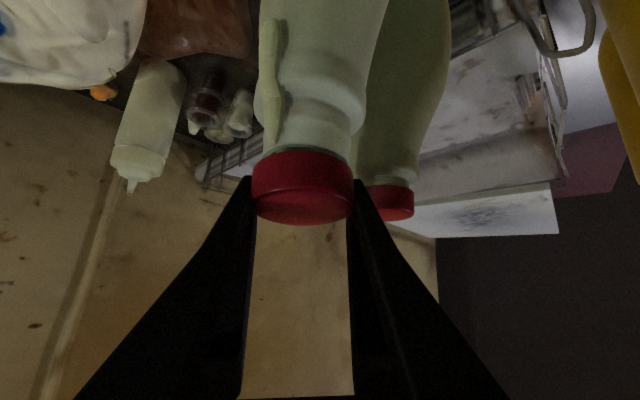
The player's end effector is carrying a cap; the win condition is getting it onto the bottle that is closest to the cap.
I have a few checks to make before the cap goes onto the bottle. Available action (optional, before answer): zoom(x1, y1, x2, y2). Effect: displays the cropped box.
zoom(240, 100, 410, 270)
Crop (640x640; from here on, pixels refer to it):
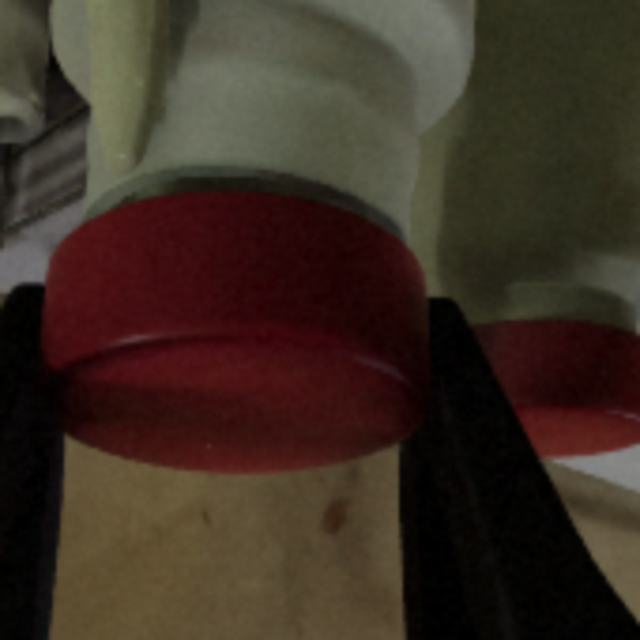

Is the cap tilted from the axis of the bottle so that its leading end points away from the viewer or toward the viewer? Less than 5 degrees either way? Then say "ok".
away

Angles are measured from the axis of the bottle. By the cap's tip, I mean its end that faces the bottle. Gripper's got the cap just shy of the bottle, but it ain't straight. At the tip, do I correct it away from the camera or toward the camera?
Toward
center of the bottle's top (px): (240, 247)
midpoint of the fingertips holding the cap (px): (238, 319)
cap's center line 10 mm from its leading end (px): (236, 386)
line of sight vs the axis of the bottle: 65.7 degrees
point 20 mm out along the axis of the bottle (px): (223, 438)
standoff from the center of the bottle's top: 4.6 mm
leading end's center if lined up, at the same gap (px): (236, 289)
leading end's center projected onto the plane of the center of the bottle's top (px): (242, 255)
